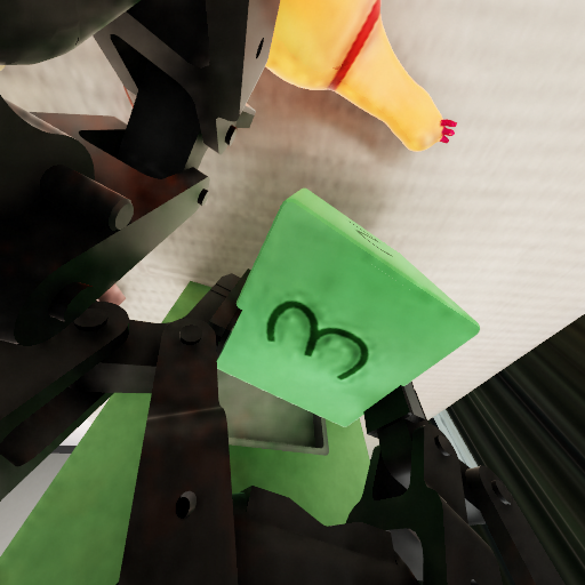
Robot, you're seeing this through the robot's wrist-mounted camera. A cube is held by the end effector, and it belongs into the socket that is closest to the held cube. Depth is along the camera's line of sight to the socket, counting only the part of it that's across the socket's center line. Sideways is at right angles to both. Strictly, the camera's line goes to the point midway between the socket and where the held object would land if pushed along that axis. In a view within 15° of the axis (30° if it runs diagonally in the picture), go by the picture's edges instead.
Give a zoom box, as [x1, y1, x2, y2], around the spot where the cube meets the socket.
[140, 230, 450, 540]
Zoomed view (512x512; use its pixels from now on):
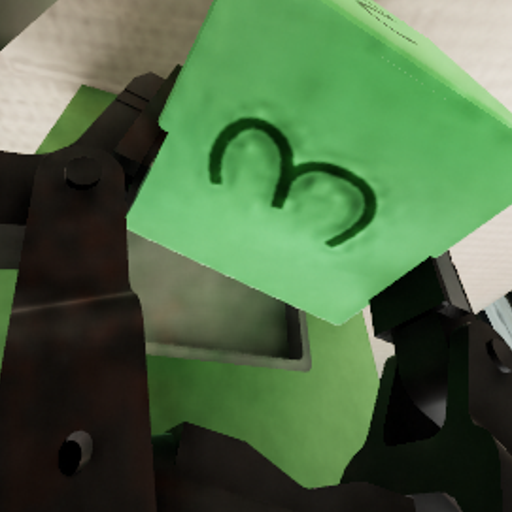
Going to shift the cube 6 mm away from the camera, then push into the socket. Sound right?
Not yet. That move goes the wrong way. Swing the cube's back end 5° left and 7° toward the camera, pivoting on its leading end. Roll it 10° counterclockwise, as seen from its back end. Move the cube 6 mm toward the camera. Then slide it straight in.
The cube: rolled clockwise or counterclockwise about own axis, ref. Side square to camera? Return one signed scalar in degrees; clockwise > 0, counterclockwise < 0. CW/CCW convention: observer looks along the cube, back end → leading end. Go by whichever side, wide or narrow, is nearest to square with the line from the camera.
-22
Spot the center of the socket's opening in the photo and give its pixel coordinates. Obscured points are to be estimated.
(211, 241)
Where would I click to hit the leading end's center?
(247, 189)
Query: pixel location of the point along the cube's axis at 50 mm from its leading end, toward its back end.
(335, 86)
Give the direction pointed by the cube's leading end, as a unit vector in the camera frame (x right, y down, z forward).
[-0.51, 0.72, 0.47]
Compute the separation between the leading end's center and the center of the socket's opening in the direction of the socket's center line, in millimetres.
30 mm
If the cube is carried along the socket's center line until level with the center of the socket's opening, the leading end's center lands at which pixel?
(218, 231)
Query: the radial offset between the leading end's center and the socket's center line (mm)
6 mm
